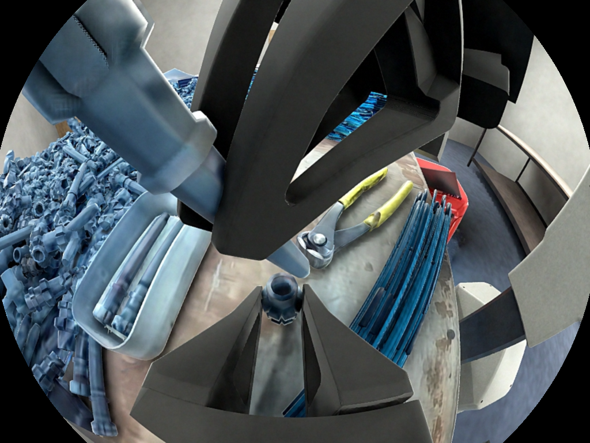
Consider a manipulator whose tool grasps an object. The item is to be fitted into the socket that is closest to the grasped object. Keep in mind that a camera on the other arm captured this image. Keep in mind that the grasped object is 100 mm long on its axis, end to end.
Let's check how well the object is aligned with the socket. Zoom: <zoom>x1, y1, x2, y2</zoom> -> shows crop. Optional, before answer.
<zoom>240, 200, 360, 320</zoom>
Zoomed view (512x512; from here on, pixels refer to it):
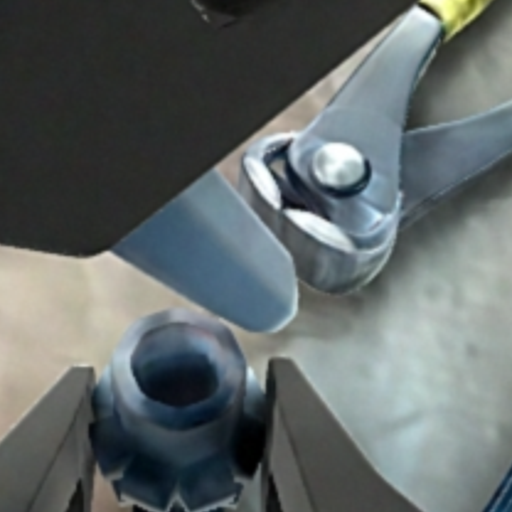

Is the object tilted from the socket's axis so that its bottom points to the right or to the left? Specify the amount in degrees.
Right, 19.3 degrees

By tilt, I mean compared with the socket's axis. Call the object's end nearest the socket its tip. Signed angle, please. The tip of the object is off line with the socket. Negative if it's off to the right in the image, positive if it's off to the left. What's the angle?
-19.3°

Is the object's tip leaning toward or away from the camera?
It's leaning away from the camera.

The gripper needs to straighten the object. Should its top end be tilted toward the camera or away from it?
away

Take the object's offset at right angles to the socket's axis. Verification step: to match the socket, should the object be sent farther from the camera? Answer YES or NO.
NO

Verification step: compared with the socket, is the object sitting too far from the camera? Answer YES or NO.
YES
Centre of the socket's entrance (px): x=178, y=363
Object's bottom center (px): x=266, y=301
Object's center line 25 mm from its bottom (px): x=181, y=229
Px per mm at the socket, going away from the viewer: 8.2
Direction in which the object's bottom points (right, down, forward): [0.30, 0.44, 0.85]
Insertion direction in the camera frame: [-0.06, 0.68, 0.73]
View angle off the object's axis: 20.4 degrees
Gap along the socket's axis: 8.7 mm
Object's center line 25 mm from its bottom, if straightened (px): x=294, y=149
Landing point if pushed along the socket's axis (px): x=259, y=339
